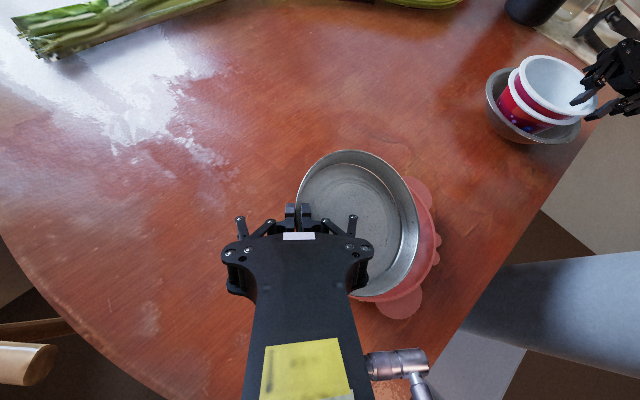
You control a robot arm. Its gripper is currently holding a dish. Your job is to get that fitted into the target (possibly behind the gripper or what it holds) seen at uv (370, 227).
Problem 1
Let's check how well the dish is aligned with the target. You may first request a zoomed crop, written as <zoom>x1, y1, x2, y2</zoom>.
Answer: <zoom>160, 50, 480, 370</zoom>
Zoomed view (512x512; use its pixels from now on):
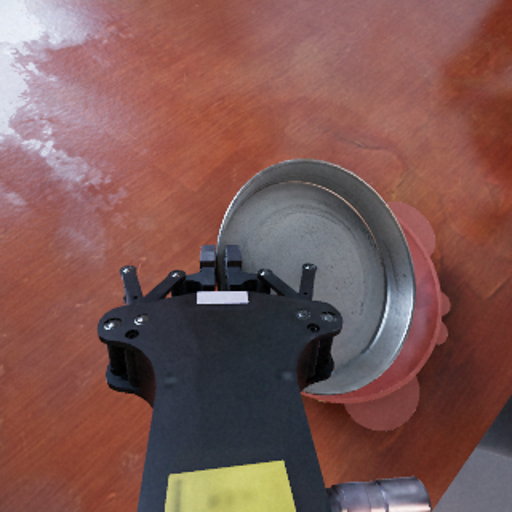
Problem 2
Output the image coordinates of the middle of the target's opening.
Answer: (336, 284)
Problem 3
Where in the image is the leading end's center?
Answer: (309, 273)
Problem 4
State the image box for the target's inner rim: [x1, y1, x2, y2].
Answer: [232, 192, 437, 398]
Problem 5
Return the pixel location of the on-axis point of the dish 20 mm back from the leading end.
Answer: (327, 269)
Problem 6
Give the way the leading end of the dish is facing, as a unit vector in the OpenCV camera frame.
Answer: [-0.41, 0.22, 0.89]
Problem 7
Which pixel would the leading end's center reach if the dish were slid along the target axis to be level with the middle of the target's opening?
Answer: (301, 283)
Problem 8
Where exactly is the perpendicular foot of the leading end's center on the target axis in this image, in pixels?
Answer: (348, 275)
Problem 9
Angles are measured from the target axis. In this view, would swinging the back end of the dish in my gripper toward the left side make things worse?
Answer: No
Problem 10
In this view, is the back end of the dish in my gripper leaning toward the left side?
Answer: No
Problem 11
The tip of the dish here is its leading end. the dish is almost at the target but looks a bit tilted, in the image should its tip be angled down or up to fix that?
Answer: its tip should be angled down.
